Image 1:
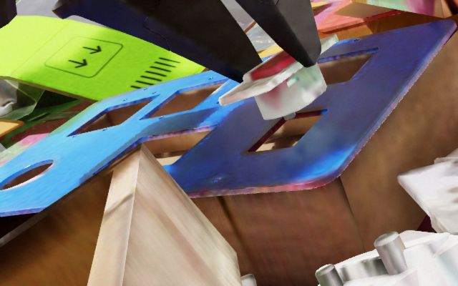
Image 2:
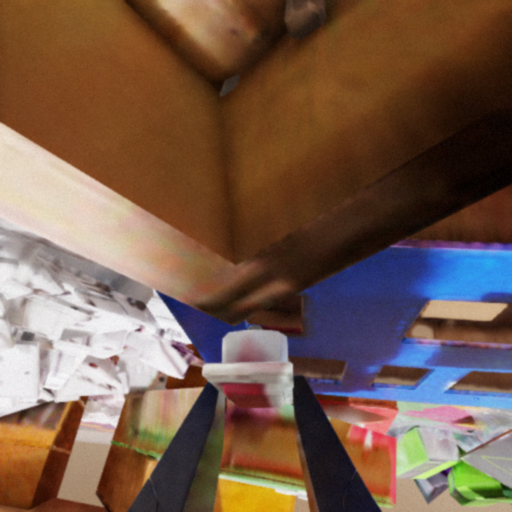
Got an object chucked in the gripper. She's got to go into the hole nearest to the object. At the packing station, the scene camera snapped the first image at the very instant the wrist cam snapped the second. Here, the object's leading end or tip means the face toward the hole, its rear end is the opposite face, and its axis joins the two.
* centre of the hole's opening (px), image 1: (289, 130)
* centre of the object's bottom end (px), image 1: (299, 111)
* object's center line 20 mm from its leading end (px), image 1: (278, 62)
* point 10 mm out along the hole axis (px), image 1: (280, 106)
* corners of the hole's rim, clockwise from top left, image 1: (246, 152), (285, 115), (329, 109), (292, 146)
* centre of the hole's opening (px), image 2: (271, 314)
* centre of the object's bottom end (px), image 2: (256, 333)
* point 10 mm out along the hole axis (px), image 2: (268, 343)
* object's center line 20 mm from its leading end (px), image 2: (257, 395)
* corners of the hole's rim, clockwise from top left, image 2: (235, 291), (302, 295), (301, 333), (247, 329)
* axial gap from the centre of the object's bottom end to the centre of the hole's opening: 5.6 mm
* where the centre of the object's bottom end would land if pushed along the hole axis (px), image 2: (258, 317)
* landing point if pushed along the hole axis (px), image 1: (304, 124)
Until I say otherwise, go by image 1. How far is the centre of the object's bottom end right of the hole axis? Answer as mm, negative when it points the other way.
6.1
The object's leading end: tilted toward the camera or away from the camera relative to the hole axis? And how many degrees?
toward, 6°
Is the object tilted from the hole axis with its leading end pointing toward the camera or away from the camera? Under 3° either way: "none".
toward
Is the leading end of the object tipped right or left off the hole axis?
right
